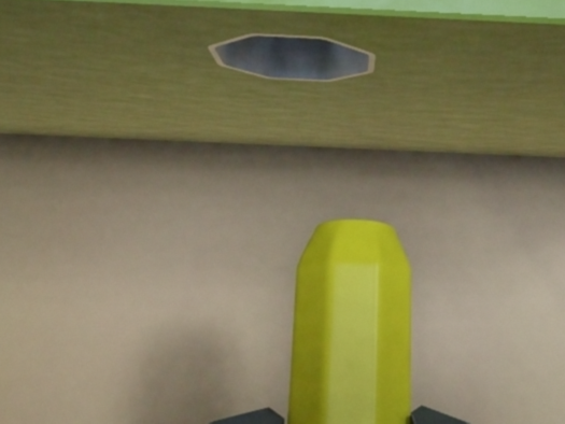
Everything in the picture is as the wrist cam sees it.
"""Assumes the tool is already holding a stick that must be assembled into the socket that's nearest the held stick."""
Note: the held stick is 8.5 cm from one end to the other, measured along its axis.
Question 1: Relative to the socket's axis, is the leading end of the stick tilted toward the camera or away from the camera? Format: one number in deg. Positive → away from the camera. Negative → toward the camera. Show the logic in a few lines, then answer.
If it were straight, the stick would be seen about 86° from end-on
It's seen about 76° from end-on
Its back end leans 86 - 76 = 10° toward the camera, so its leading end points away from the camera
Final answer: +10

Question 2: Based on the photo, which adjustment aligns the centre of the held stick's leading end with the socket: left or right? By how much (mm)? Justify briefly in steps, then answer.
Leading end at x=355, y=227, socket at x=294, y=59
Gap along the axis ≈ 22.7 mm
Pushed straight in, it lands at x=361, y=88
Its miss has a component of 68.6 px right
Scale that way ≈ 6.51 px/mm
Offset = 68.6 / 6.51 = 10.5 mm
Final answer: left, 10.5 mm

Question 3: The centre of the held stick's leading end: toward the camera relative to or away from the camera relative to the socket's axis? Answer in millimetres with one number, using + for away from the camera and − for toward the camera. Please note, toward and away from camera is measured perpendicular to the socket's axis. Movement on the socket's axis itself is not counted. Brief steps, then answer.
Leading end at x=355, y=227, socket at x=294, y=59
Gap along the axis ≈ 22.7 mm
Pushed straight in, it lands at x=361, y=88
Its miss has a component of 24.2 px away from the camera
Scale that way ≈ 1.67 px/mm
Offset = 24.2 / 1.67 = 14.5 mm
Final answer: +14.5
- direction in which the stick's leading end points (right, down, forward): [0.02, -0.93, 0.37]
